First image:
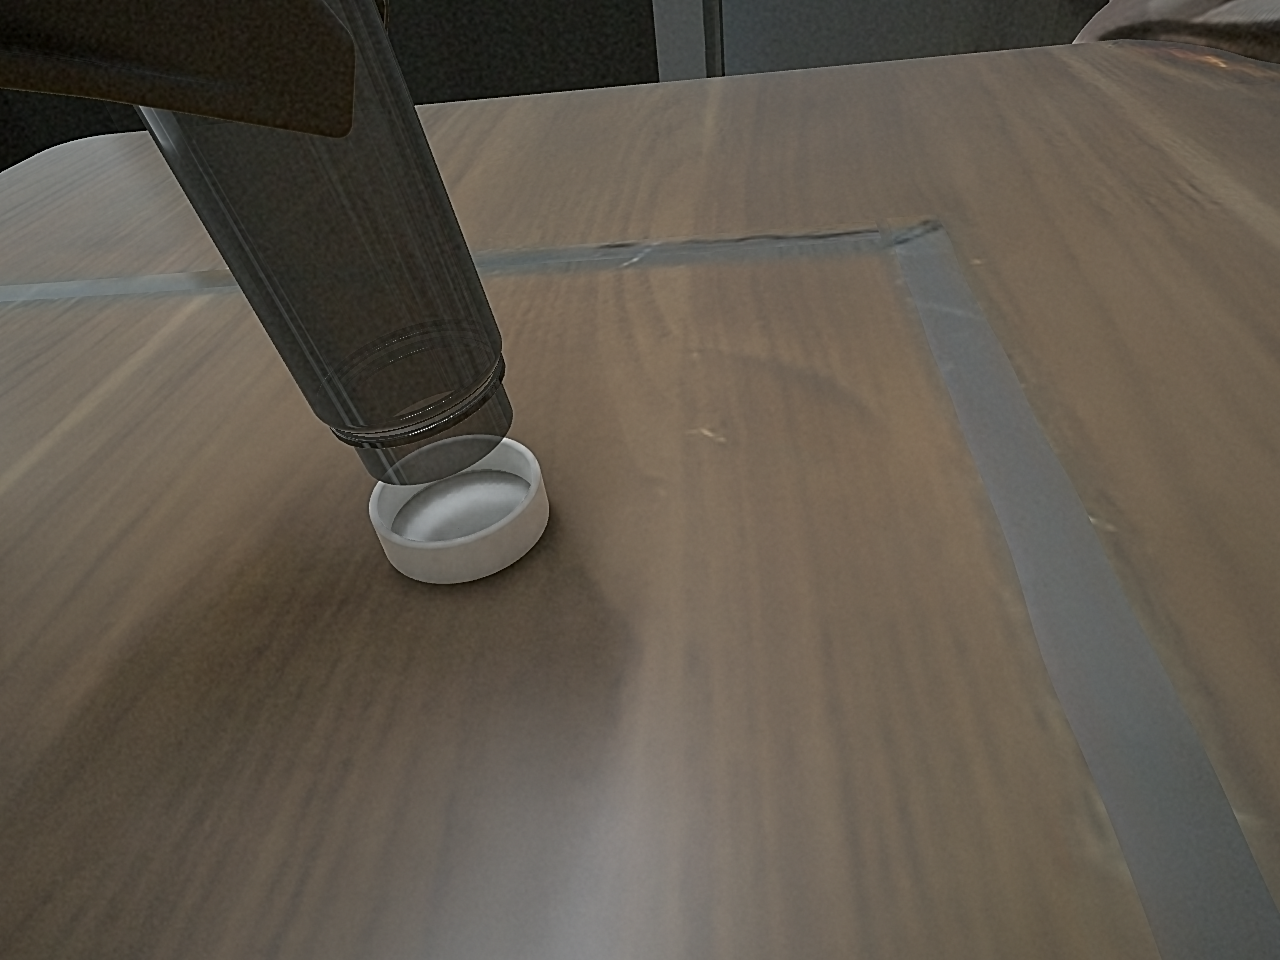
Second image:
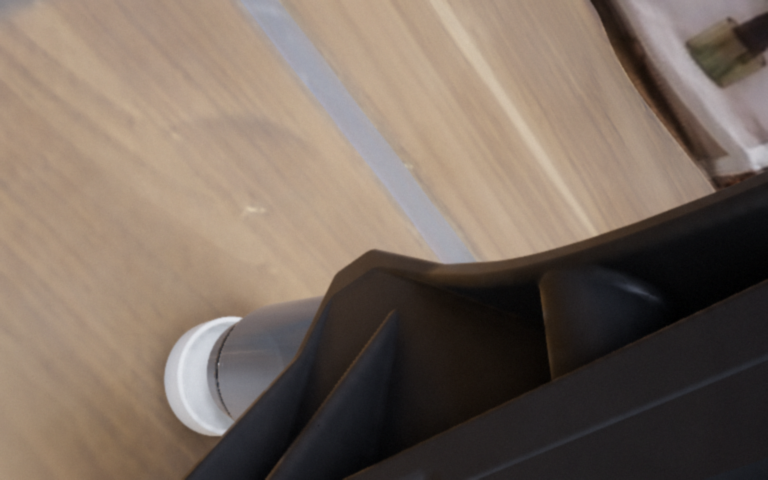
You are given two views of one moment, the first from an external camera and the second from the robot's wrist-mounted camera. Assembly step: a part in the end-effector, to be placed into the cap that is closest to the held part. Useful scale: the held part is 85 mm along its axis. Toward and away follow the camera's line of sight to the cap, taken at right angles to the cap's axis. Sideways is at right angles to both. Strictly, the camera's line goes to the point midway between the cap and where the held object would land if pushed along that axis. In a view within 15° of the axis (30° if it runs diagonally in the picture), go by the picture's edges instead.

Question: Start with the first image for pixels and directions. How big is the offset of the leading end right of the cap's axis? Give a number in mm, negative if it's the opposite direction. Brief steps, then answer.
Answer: Leading end at (438, 433), cap at (454, 485)
Gap along the axis ≈ 13.2 mm
Pushed straight in, it lands at (456, 485)
Its miss has a component of 1.2 px right
Scale that way ≈ 4.97 px/mm
Offset = 1.2 / 4.97 = 0.2 mm
So: +0.2
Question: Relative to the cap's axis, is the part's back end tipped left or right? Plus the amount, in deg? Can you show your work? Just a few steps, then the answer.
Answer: Leading end at (438, 433)
50 mm back along its center line: (319, 183)
If it were straight, that would be at (352, 177)
The difference has a component of 33.2 px left
At about 6.61 px/mm, that's 33.2 / 6.61 = 5.0 mm
Its back end leans asin(5.0 / 50) = 6° that way, so its leading end points right
So: Left, 6°
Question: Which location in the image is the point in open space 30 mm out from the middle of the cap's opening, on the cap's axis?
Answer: (412, 360)
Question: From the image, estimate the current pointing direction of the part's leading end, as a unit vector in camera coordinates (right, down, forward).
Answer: [0.22, 0.75, 0.63]
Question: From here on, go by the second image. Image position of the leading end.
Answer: (257, 370)
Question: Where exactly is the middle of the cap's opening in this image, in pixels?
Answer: (234, 374)
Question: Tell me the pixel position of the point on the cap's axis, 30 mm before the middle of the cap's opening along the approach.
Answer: (286, 365)
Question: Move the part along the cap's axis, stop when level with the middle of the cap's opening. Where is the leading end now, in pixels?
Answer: (235, 373)
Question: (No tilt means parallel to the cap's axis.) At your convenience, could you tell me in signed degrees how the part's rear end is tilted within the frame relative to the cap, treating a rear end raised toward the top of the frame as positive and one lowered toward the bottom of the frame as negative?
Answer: -4°
